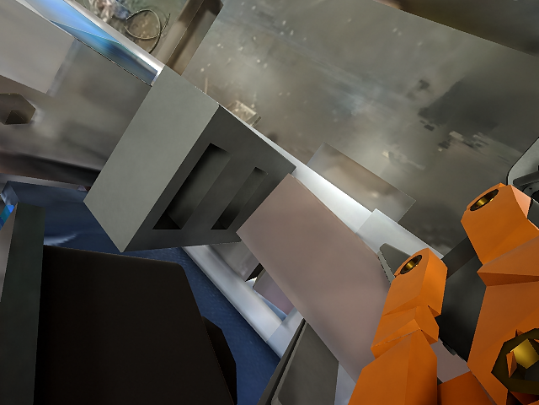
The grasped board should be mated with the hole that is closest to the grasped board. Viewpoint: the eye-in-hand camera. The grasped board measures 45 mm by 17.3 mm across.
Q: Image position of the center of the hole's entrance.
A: [240, 200]
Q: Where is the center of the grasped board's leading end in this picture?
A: [268, 205]
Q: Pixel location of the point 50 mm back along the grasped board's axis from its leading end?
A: [329, 272]
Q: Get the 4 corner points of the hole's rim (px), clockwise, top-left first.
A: [255, 166], [268, 173], [226, 229], [210, 229]
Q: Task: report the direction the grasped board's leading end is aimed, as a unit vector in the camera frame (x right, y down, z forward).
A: [-0.62, -0.67, 0.40]
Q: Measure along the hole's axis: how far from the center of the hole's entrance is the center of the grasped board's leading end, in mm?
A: 16 mm
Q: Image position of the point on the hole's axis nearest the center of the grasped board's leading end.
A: [258, 217]
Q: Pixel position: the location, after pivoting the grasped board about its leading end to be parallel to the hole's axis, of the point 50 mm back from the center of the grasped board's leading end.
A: [336, 265]
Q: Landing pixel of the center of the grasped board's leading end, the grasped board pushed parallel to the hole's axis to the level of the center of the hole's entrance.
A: [249, 189]
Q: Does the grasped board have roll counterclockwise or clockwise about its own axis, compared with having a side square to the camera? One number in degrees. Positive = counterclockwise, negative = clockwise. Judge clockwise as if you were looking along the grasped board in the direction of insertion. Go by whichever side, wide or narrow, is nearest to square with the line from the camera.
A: 14
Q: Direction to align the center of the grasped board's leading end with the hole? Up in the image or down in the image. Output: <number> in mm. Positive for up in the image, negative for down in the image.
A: -9
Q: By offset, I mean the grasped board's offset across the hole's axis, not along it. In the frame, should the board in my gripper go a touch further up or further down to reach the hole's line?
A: down
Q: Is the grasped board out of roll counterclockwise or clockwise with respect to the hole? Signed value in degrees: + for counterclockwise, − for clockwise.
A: 0
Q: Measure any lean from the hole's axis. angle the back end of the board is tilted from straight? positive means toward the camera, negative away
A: +2°
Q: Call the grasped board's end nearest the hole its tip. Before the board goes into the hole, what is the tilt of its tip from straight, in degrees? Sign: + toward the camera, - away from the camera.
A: -2°
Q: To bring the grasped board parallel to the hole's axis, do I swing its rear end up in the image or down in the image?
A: Up
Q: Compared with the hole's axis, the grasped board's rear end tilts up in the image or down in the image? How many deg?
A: Down, 6°
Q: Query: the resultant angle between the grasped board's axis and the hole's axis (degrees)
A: 7°
